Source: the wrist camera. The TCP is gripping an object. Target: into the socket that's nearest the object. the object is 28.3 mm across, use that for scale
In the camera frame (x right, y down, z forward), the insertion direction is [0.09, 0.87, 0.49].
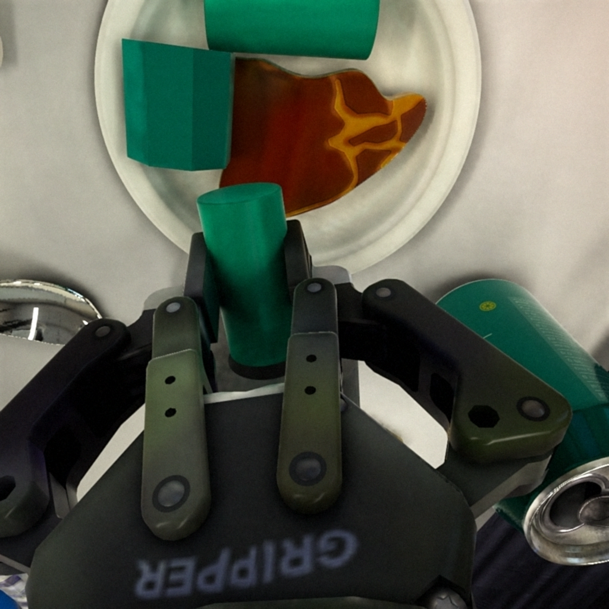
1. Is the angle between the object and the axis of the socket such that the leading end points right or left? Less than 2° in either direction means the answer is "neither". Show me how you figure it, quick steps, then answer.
Leading end at (266,346)
50 mm back along its center line: (243,220)
If it were straight, that would be at (247,222)
The difference has a component of 3.1 px left
At about 2.99 px/mm, that's 3.1 / 2.99 = 1.0 mm
Its back end leans asin(1.0 / 50) = 1° that way, so its leading end points right
Final answer: neither
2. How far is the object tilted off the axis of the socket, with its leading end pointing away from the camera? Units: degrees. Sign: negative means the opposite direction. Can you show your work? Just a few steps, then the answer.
Leading end at (266,346)
50 mm back along its center line: (243,220)
If it were straight, that would be at (247,222)
The difference has a component of 3.2 px away from the camera
At about 0.97 px/mm, that's 3.2 / 0.97 = 3.3 mm
Its back end leans asin(3.3 / 50) = 4° that way, so its leading end points toward the camera
Final answer: -4
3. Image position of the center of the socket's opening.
(268,354)
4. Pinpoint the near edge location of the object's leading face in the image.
(269,366)
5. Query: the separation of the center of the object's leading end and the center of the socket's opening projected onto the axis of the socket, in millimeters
3.5 mm
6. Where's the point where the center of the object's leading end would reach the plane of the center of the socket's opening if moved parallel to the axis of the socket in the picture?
(268,353)
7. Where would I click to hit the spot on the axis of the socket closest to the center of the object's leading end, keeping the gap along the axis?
(267,346)
